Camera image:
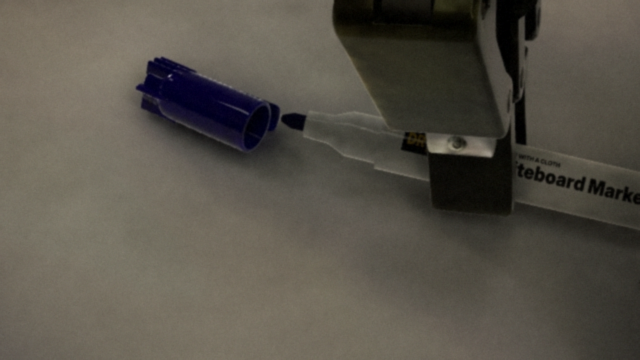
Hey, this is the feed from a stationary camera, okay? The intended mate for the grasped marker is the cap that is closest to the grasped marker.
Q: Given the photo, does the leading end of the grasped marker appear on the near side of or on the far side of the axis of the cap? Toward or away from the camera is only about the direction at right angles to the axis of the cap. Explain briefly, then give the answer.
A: Leading end at x=280, y=117, cap at x=256, y=127
Gap along the axis ≈ 8.4 mm
Pushed straight in, it lands at x=255, y=107
Its miss has a component of 9.3 px to the near side
Scale that way ≈ 1.52 px/mm
Offset = 9.3 / 1.52 = 6.1 mm
So: near side
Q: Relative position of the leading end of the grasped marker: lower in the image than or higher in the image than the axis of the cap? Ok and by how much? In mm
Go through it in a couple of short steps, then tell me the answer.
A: Leading end at x=280, y=117, cap at x=256, y=127
Gap along the axis ≈ 8.4 mm
Pushed straight in, it lands at x=255, y=107
Its miss has a component of 18.2 px toward the top of the picture
Scale that way ≈ 3.58 px/mm
Offset = 18.2 / 3.58 = 5.1 mm
So: 5.1 mm higher
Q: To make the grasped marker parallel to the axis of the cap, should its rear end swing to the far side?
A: no
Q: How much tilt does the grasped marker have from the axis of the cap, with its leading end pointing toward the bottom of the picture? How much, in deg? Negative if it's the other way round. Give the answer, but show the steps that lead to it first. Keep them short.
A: Leading end at x=280, y=117
50 mm back along its center line: x=459, y=159
If it were straight, that would be at x=443, y=186
The difference has a component of 32.0 px toward the top of the picture
At about 3.8 px/mm, that's 32.0 / 3.8 = 8.4 mm
Its rear end leans asin(8.4 / 50) = 10° that way, so its leading end points toward the bottom of the picture
So: 10
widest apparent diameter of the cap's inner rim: 46 px
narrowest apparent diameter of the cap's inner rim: 20 px
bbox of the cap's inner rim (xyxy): [243, 105, 269, 149]
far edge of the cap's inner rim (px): x=265, y=131
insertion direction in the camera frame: [-0.86, -0.37, 0.36]
